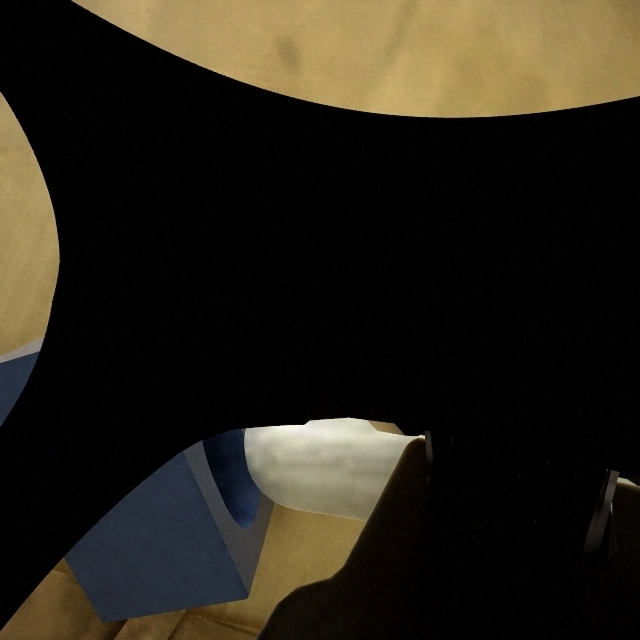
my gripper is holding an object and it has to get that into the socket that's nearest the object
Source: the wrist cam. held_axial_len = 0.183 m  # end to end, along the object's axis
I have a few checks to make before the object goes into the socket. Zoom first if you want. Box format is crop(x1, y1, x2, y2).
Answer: crop(180, 370, 430, 620)
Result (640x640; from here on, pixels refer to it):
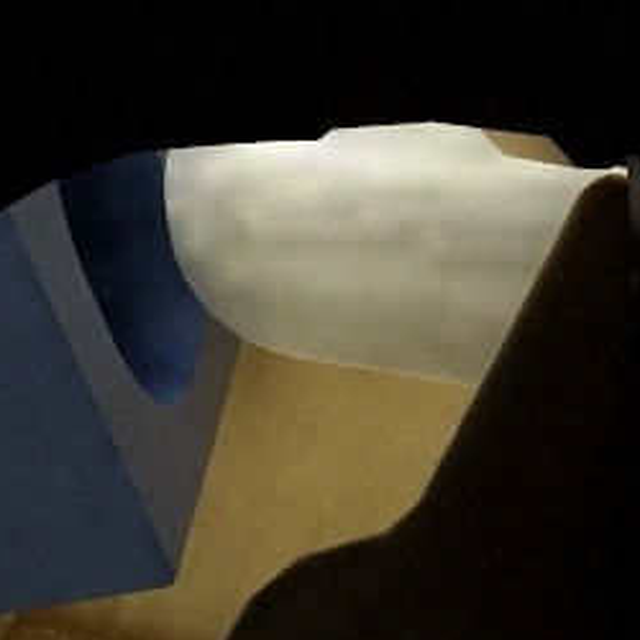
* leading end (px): [173, 189]
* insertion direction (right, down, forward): [-0.95, 0.27, 0.17]
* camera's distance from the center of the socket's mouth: 11.3 cm
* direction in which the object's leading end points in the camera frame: [-0.96, -0.03, 0.27]
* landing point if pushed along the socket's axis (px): [130, 200]
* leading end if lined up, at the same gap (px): [177, 221]

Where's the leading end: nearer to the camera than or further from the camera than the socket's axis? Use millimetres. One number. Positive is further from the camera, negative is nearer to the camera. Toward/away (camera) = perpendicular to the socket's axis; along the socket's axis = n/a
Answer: 0

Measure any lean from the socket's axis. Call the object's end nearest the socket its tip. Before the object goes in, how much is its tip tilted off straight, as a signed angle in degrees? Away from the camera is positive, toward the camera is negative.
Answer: +1.6°

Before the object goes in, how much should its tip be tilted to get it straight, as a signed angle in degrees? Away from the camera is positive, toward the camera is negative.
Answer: -1.6°

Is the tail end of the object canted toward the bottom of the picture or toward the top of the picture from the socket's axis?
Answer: down
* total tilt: 17.8 deg
